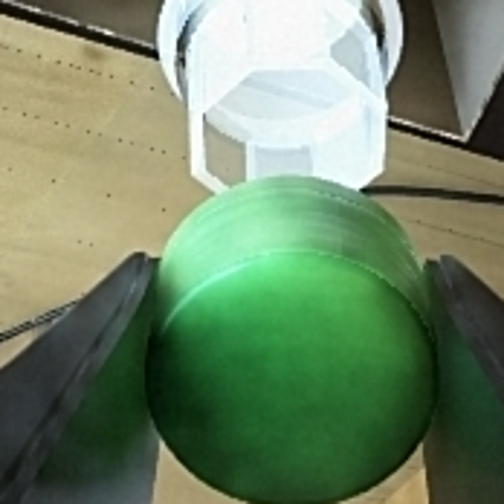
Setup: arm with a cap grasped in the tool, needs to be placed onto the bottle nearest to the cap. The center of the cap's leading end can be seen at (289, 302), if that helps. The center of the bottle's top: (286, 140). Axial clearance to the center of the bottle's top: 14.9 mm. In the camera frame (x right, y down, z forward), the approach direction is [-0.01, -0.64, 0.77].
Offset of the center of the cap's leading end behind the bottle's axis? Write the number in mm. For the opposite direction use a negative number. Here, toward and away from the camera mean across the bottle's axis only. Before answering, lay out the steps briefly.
Leading end at (289, 302), bottle at (286, 140)
Gap along the axis ≈ 14.9 mm
Pushed straight on, it lands at (283, 203)
Its miss has a component of 62.7 px away from the viewer
Scale that way ≈ 7.94 px/mm
Offset = 62.7 / 7.94 = 7.9 mm
Answer: 7.9

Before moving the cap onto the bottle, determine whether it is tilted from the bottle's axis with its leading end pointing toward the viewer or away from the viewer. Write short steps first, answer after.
If it were straight, the cap would be seen about 43° from end-on
It's seen about 25° from end-on
Its tail end leans 43 - 25 = 18° toward the viewer, so its leading end points away from the viewer
Answer: Away

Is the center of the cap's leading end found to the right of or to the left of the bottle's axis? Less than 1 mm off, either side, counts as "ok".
ok

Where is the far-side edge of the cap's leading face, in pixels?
(297, 420)

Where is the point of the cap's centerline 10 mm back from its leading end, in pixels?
(291, 351)

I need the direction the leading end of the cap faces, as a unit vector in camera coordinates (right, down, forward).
[0.02, -0.39, 0.92]

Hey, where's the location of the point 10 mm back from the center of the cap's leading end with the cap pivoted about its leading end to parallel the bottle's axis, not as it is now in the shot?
(294, 378)

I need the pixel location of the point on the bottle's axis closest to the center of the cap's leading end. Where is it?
(293, 237)
